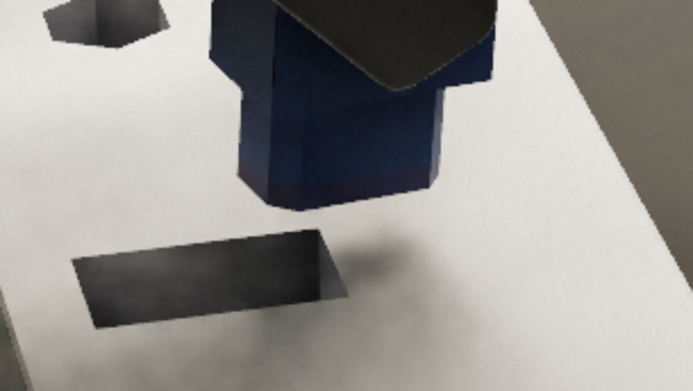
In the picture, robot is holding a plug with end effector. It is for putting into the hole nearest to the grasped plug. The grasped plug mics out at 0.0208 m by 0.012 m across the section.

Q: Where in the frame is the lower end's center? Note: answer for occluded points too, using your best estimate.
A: (343, 180)
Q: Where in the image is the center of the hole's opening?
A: (209, 277)
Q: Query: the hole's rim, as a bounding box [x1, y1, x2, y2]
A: [70, 227, 349, 329]
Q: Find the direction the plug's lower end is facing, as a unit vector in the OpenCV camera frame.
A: [-0.09, 0.88, 0.47]
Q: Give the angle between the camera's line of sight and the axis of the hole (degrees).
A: 61 degrees
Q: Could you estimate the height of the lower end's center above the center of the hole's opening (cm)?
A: 0.6 cm
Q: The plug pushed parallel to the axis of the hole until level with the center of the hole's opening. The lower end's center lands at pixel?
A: (345, 244)
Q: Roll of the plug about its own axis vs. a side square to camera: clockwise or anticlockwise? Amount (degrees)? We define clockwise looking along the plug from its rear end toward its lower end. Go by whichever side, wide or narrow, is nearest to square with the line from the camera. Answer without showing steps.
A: anticlockwise, 28 degrees
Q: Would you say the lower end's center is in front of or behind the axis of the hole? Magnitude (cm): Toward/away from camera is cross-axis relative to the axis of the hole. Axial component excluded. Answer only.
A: behind, 0.5 cm
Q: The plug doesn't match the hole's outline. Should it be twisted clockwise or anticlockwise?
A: clockwise
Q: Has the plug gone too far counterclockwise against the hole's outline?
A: Yes
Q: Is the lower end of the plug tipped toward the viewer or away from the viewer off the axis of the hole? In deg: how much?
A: 0 degrees
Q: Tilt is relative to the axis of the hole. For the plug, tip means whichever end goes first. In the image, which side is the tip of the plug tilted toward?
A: Left
